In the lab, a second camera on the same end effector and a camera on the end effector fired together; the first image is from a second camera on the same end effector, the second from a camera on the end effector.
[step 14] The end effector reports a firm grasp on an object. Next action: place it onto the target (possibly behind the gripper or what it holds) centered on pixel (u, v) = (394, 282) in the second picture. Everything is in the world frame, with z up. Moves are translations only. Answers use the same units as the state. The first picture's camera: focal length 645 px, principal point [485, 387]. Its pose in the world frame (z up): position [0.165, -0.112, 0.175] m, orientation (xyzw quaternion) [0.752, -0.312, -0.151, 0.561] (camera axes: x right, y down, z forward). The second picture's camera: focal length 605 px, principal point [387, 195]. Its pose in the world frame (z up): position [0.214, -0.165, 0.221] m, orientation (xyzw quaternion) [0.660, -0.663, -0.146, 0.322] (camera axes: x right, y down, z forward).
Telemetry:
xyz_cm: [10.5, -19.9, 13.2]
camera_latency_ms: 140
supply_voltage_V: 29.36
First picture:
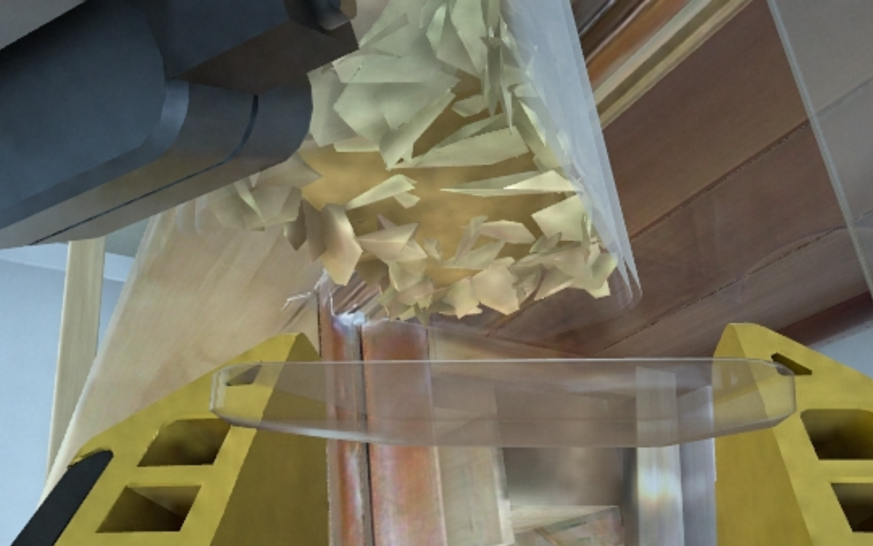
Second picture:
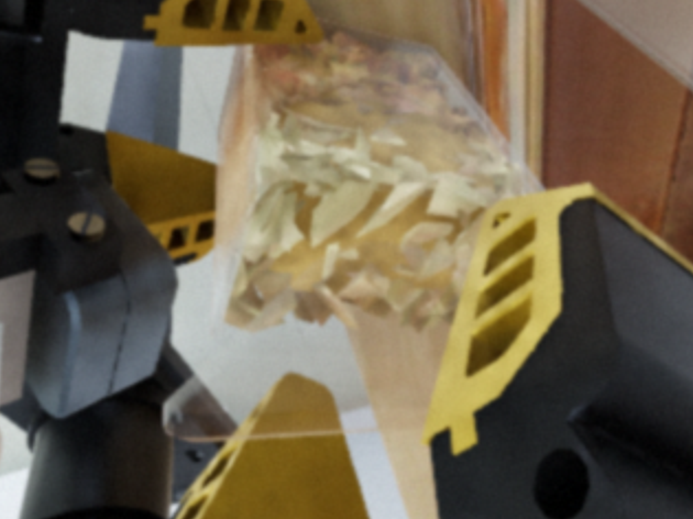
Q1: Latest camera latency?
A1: 140 ms
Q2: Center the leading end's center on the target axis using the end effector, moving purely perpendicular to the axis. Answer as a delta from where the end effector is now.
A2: [-1.4, -0.5, 0.0]
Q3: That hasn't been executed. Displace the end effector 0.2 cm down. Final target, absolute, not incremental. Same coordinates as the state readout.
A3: [10.5, -19.9, 13.0]
